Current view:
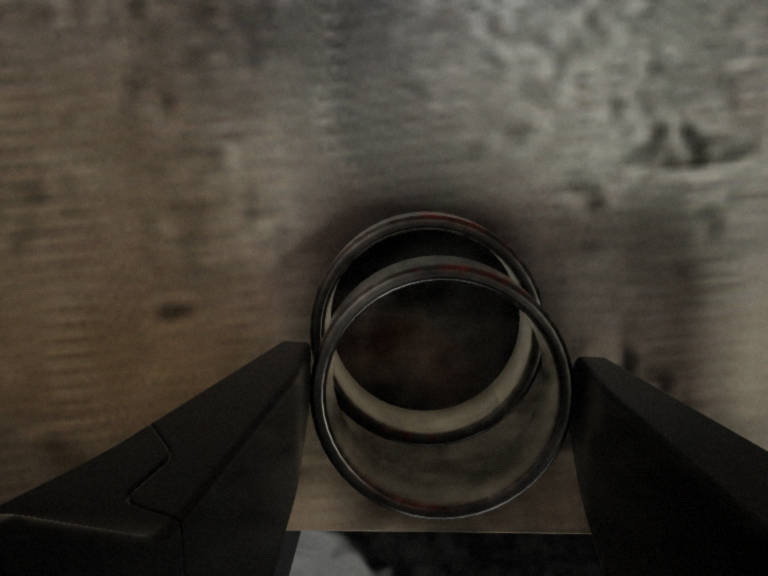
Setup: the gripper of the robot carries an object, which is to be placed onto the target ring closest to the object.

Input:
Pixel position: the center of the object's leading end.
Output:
(437, 373)

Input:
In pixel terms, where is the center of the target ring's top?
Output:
(427, 334)

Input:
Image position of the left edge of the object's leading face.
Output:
(317, 373)

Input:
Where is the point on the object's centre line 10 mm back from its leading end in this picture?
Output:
(441, 392)

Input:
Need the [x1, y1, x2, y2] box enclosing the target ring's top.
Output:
[309, 215, 547, 448]

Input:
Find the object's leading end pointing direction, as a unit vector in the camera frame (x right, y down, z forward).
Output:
[0.01, -0.16, 0.99]

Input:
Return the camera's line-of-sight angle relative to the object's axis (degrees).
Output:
16°

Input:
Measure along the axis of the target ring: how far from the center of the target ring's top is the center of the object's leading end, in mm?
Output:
Unclear when looking along the axis: probably 0 to 5 mm. A look from the side would help.

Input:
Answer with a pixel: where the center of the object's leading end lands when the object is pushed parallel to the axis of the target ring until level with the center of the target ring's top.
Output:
(436, 370)

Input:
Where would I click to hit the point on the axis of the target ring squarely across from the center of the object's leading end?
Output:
(428, 336)

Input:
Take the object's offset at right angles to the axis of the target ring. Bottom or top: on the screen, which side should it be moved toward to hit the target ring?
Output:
top

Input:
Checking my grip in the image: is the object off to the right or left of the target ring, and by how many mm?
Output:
Right, 1.5 mm

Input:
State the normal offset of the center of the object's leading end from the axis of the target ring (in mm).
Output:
6.2 mm
